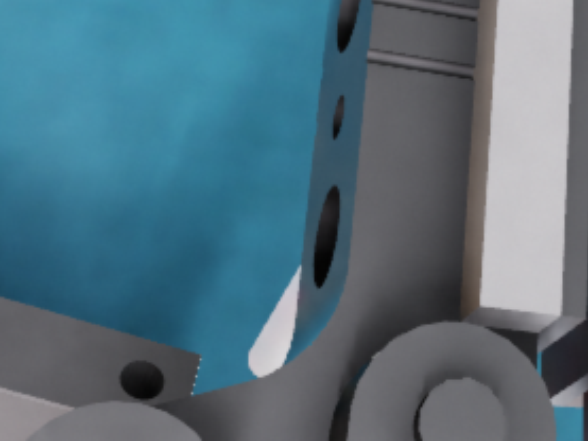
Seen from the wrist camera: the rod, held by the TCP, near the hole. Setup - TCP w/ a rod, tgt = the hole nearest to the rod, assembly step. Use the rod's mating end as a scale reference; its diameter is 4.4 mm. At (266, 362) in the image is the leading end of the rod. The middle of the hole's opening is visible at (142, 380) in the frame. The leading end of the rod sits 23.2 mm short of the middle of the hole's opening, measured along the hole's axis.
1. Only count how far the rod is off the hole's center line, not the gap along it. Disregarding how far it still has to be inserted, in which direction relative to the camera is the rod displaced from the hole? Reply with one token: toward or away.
toward
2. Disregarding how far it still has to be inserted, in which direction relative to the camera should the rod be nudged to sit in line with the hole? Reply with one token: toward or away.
away
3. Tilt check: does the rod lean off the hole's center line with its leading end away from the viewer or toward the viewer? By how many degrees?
away, 12 degrees
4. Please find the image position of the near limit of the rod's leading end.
(257, 379)
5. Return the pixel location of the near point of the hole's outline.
(132, 397)
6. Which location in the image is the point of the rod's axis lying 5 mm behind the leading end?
(277, 344)
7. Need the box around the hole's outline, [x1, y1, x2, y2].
[119, 360, 164, 399]
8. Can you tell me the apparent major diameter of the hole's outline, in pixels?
45 px
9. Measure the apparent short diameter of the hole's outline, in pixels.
38 px
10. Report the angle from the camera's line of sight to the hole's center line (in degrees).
36 degrees
